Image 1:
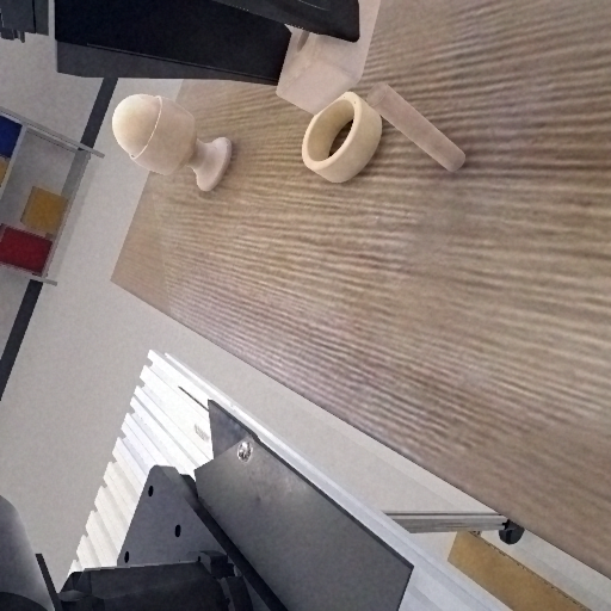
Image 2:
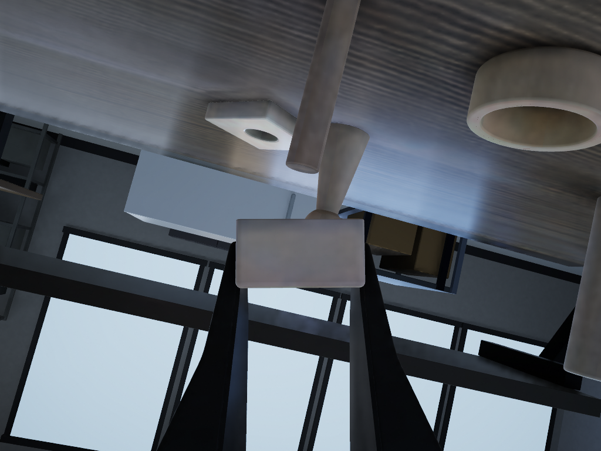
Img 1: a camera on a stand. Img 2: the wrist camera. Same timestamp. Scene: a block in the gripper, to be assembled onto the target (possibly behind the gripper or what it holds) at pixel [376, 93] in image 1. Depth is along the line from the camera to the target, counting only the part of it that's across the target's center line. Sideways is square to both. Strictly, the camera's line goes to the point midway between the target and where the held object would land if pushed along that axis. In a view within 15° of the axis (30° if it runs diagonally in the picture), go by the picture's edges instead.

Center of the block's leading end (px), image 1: (345, 61)
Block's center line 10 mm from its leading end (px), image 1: (319, 45)
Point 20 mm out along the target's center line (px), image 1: (334, 58)
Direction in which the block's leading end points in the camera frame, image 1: [0.86, 0.28, 0.42]
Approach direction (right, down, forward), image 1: [0.73, 0.27, 0.63]
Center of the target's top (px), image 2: (301, 169)
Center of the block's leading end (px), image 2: (299, 224)
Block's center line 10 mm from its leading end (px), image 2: (299, 263)
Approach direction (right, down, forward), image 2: [0.24, -0.97, 0.11]
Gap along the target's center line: 13 mm
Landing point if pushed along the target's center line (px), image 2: (311, 175)
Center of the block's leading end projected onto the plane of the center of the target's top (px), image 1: (372, 84)
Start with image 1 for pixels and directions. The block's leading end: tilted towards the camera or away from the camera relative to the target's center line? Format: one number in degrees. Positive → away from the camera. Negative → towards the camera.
-11
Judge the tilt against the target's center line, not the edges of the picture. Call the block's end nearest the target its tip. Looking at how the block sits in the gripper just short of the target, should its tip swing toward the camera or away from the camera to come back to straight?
Its tip should swing 11° away from the camera.
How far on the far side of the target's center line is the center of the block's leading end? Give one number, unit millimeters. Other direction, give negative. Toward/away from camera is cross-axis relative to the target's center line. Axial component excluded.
5
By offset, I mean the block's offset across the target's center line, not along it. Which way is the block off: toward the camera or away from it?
Away from the camera, 5 mm.
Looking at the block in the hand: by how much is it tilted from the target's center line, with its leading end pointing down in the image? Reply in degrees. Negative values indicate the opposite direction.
-9
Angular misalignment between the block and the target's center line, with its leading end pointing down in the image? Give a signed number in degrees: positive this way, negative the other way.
-9
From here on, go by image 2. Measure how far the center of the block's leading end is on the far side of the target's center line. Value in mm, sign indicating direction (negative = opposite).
4
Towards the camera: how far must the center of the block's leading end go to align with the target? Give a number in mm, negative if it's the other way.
4
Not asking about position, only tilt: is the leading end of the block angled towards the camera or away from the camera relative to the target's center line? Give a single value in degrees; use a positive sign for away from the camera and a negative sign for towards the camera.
0
